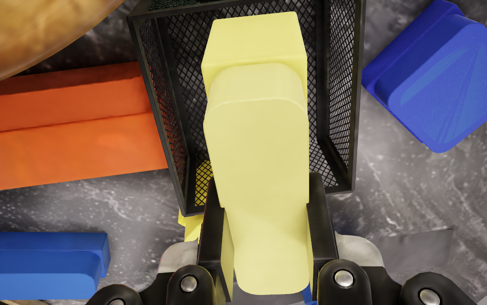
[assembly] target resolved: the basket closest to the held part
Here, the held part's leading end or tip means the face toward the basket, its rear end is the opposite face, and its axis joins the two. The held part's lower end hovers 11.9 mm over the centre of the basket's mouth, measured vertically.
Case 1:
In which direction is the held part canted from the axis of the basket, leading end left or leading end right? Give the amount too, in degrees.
right, 8°

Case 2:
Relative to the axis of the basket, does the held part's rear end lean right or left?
left
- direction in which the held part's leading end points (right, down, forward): [0.03, -0.63, 0.78]

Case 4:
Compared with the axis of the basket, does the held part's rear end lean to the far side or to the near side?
far side

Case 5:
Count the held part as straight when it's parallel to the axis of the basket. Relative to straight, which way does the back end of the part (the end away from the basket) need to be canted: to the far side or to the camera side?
Camera side

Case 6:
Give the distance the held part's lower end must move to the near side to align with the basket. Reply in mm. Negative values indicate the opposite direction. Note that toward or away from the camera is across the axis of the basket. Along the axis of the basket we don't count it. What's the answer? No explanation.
-4.7
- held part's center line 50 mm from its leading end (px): (265, 202)
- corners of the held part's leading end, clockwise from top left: (212, 19), (296, 10), (300, 193), (241, 197)
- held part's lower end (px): (264, 121)
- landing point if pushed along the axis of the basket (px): (260, 109)
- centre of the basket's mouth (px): (259, 119)

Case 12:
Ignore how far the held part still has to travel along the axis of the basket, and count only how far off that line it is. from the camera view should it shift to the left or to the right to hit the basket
to the left

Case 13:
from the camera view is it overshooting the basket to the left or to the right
to the right

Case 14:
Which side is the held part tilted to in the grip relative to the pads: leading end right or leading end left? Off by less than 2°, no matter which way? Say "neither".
neither
